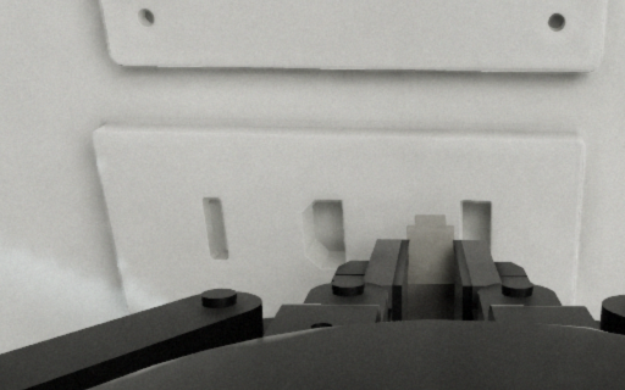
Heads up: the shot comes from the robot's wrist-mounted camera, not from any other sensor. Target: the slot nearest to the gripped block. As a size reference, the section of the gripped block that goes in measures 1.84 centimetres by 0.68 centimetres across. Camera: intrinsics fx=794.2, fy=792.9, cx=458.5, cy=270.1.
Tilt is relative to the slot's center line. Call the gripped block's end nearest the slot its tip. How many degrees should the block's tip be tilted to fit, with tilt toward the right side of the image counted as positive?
5.6°
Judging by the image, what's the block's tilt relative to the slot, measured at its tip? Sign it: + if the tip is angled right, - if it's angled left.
-5.6°
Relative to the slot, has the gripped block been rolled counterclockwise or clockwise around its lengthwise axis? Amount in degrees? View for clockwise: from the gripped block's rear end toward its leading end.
clockwise, 0.6 degrees
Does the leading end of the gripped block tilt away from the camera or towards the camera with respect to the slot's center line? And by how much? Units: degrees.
away, 1.3 degrees
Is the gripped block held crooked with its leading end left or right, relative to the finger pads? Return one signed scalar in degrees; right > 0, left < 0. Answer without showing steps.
-0.3
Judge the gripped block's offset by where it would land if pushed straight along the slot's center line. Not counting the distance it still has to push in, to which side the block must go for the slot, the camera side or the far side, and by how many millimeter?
To the far side, 1.5 mm.
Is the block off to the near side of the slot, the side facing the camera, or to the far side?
near
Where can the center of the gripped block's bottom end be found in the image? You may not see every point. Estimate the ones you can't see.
(430, 252)
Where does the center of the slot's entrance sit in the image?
(475, 238)
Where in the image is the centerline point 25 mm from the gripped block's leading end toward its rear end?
(431, 304)
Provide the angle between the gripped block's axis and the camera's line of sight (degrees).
24.0 degrees
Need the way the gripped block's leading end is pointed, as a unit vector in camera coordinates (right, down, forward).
[-0.04, -0.43, 0.90]
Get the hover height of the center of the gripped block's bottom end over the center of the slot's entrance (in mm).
15.6 mm
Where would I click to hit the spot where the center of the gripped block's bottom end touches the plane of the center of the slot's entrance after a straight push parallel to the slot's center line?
(436, 226)
